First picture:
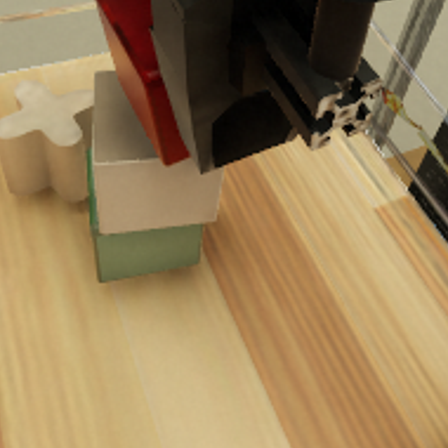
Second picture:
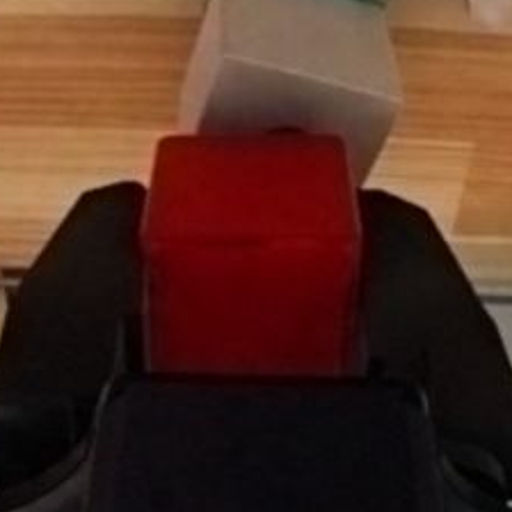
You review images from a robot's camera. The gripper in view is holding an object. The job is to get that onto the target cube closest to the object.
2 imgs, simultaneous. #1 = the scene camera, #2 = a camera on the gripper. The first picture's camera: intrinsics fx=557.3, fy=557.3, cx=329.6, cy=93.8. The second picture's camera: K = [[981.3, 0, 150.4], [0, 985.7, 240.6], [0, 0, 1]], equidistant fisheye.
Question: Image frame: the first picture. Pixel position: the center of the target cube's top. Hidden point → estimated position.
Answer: [158, 109]
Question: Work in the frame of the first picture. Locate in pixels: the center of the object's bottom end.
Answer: [202, 100]
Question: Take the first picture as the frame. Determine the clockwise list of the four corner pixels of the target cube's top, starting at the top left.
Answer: [93, 68], [212, 65], [228, 154], [91, 164]
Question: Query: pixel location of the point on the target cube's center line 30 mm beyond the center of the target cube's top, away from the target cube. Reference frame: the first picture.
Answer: [159, 9]
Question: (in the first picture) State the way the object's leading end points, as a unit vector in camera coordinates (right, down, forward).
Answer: [-0.09, 0.65, 0.75]
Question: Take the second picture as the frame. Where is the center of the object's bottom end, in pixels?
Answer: [250, 212]
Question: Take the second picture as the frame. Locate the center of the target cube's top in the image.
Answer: [286, 150]
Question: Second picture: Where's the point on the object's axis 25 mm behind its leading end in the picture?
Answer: [251, 310]
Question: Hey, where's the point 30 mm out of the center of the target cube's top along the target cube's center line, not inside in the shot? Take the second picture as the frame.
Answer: [295, 288]
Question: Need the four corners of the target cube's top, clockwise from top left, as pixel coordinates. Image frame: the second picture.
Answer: [220, 53], [408, 102], [341, 234], [171, 195]
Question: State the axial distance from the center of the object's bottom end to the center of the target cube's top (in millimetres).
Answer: 5 mm
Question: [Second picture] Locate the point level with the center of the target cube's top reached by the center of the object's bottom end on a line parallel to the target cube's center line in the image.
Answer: [250, 190]
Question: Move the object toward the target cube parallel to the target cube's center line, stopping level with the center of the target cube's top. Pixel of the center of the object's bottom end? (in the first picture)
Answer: [201, 116]
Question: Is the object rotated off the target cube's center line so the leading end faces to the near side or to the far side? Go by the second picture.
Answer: far side
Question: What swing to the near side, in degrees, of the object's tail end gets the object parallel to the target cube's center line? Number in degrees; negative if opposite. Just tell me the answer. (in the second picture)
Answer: -9
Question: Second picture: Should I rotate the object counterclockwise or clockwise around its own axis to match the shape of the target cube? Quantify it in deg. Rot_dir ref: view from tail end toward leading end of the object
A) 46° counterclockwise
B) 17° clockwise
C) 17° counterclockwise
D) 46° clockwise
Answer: B
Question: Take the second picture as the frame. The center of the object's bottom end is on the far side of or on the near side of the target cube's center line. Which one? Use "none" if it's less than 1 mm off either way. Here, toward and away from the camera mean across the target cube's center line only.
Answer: far side
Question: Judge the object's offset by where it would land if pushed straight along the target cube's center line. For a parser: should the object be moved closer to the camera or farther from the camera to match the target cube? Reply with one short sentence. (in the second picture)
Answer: It should be moved closer to the camera.
